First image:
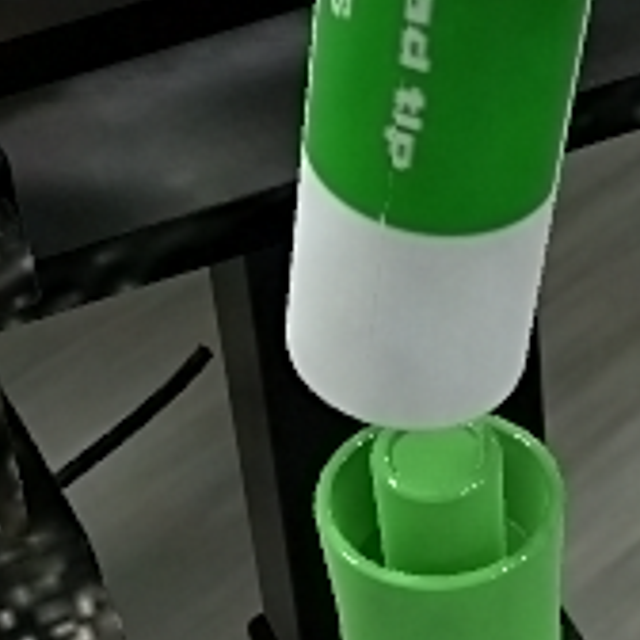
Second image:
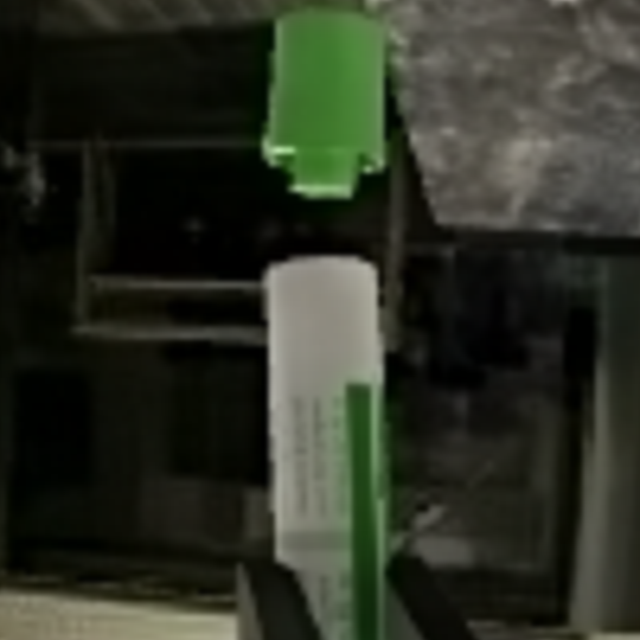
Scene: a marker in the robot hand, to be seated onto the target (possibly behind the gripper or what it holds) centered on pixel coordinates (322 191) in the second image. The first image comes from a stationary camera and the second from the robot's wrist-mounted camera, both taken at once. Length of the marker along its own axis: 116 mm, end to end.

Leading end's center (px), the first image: [405, 349]
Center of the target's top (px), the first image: [435, 450]
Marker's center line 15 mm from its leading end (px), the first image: [427, 192]
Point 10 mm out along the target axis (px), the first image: [427, 353]
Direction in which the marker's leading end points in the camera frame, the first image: [-0.20, 0.63, 0.75]
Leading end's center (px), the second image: [320, 269]
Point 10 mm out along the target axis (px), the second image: [319, 256]
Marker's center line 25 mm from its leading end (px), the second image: [328, 430]
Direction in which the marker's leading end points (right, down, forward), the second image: [-0.03, -1.00, 0.06]
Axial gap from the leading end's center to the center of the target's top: 11.8 mm
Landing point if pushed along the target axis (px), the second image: [324, 194]
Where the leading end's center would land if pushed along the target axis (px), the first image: [415, 463]

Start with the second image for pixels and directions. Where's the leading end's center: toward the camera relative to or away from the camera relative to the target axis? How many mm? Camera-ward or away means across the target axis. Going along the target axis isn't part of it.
2.0 mm away

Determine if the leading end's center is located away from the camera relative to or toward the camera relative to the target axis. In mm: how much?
2.0 mm away

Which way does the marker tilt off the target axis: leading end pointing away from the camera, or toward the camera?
Away

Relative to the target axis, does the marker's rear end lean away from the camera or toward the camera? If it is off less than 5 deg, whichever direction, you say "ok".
Toward

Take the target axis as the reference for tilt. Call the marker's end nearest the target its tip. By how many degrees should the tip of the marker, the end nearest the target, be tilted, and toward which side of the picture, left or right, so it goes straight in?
6° to the right

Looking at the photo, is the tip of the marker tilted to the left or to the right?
To the left.

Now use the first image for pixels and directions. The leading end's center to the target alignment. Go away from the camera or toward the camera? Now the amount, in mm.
1.2 mm away

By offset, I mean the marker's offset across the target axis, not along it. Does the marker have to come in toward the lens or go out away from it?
out

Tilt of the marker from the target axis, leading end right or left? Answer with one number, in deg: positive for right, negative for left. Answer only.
-9

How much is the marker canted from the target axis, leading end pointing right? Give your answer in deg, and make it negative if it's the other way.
-9
